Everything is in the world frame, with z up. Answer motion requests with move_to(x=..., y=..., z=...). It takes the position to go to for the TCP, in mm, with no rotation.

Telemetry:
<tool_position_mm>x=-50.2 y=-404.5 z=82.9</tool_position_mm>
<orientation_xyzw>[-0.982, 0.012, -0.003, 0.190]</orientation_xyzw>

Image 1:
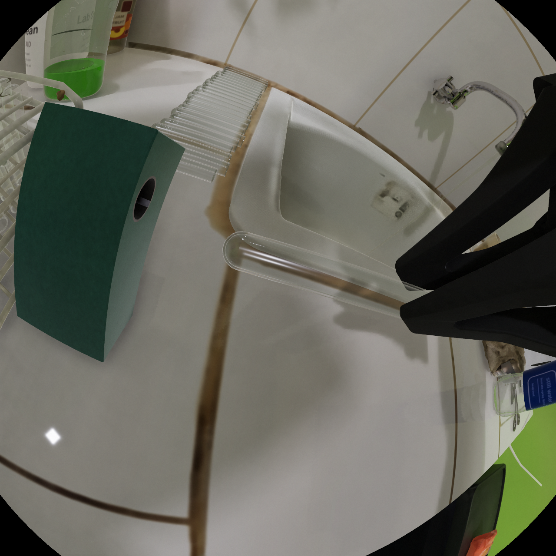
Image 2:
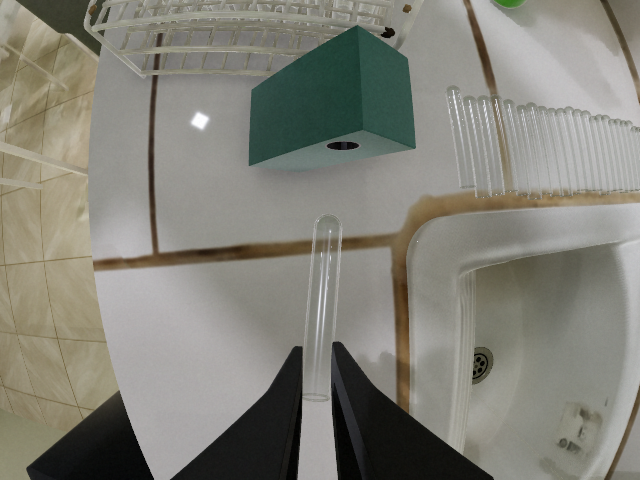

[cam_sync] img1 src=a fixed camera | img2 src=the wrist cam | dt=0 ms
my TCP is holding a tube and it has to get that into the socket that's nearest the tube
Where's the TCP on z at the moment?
82.9
